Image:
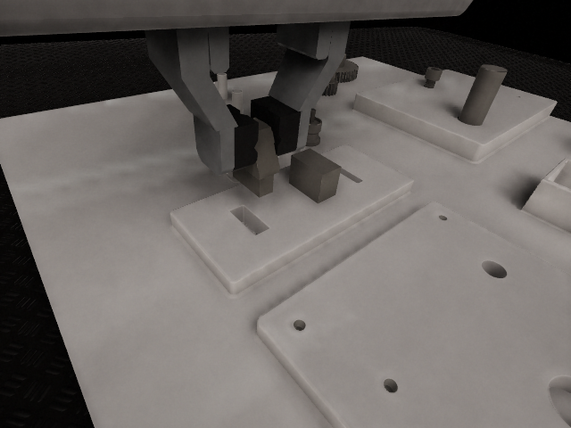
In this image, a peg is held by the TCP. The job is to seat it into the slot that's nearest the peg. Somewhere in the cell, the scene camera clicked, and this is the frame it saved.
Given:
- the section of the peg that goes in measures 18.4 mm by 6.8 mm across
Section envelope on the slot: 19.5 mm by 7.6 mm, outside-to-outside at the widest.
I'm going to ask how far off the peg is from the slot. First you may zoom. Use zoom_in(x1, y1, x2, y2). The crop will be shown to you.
zoom_in(200, 160, 300, 260)
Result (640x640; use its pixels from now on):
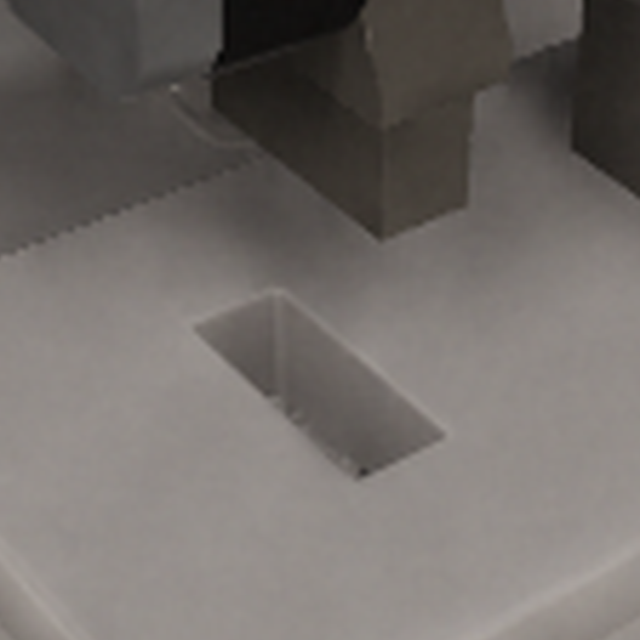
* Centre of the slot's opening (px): (316, 377)
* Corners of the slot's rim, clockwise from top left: (188, 323), (279, 285), (450, 433), (356, 479)
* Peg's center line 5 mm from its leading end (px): (337, 88)
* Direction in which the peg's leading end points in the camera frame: [-0.08, 0.77, 0.63]
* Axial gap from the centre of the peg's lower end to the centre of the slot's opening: 15.9 mm
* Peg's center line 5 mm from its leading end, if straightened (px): (336, 88)
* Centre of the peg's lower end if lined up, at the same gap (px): (316, 185)
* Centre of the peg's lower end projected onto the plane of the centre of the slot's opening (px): (334, 345)

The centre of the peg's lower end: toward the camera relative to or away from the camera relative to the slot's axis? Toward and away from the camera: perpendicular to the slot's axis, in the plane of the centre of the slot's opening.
Away

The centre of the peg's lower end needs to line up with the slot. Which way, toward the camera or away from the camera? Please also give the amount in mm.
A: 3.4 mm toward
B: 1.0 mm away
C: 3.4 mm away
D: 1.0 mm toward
A

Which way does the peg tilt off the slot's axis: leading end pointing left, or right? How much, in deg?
0 deg
